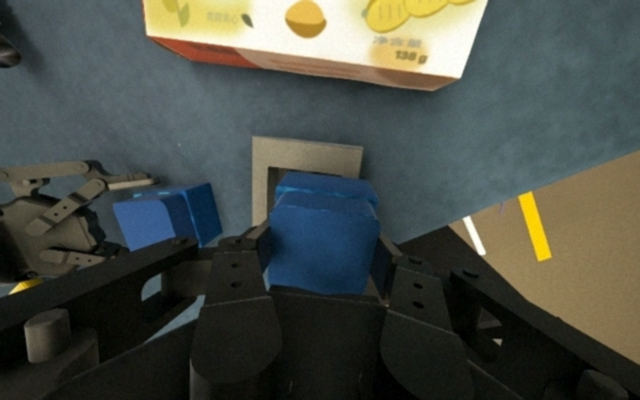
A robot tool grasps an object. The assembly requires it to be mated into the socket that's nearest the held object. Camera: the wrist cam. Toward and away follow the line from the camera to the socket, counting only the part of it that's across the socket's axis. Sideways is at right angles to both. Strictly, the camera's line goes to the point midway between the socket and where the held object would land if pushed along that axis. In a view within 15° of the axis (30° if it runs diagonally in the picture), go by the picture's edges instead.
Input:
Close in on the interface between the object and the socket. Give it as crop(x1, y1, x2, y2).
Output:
crop(190, 80, 430, 320)
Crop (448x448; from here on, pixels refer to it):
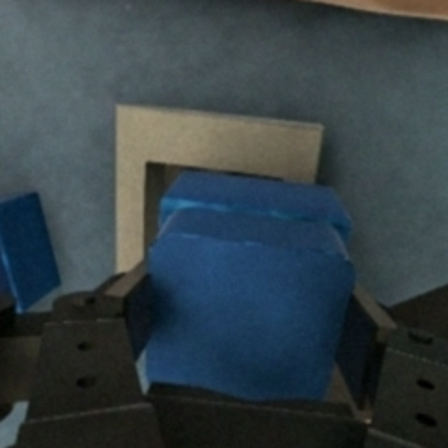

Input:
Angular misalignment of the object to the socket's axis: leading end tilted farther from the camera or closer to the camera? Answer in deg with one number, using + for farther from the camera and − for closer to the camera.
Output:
-1

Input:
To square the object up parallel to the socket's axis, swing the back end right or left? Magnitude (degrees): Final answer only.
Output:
Left, 8°

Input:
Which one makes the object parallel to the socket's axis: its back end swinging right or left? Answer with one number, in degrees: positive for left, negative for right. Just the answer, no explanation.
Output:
8

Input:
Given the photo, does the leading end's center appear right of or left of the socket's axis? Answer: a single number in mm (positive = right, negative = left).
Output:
19

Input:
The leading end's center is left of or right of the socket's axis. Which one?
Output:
Right
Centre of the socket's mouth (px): [207, 236]
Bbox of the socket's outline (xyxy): [142, 159, 284, 307]
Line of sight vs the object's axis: 25°
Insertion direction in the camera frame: [0.16, -0.29, 0.94]
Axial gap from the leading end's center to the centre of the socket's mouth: 9 mm
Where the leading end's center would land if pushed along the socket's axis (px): [251, 240]
